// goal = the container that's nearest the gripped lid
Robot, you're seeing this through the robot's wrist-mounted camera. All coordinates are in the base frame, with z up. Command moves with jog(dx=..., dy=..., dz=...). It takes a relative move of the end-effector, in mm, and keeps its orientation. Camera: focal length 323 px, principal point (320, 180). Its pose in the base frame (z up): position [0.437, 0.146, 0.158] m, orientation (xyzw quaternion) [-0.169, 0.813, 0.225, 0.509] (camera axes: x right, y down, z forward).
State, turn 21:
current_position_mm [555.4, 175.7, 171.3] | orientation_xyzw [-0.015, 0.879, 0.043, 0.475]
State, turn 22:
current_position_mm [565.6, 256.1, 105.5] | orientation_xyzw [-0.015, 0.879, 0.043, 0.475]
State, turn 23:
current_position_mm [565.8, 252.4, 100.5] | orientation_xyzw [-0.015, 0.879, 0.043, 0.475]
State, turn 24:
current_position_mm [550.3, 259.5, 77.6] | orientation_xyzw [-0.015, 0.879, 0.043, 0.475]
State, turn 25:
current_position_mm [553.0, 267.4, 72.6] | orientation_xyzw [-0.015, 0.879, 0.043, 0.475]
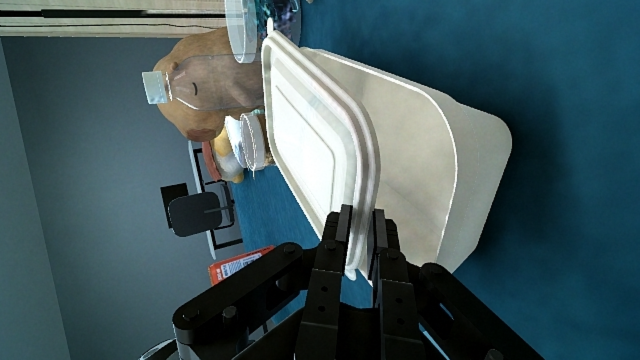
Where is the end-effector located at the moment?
[553.0, 267.4, 72.6]
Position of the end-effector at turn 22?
[565.6, 256.1, 105.5]
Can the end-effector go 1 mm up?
jog(dx=0.0, dy=0.0, dz=1.0)
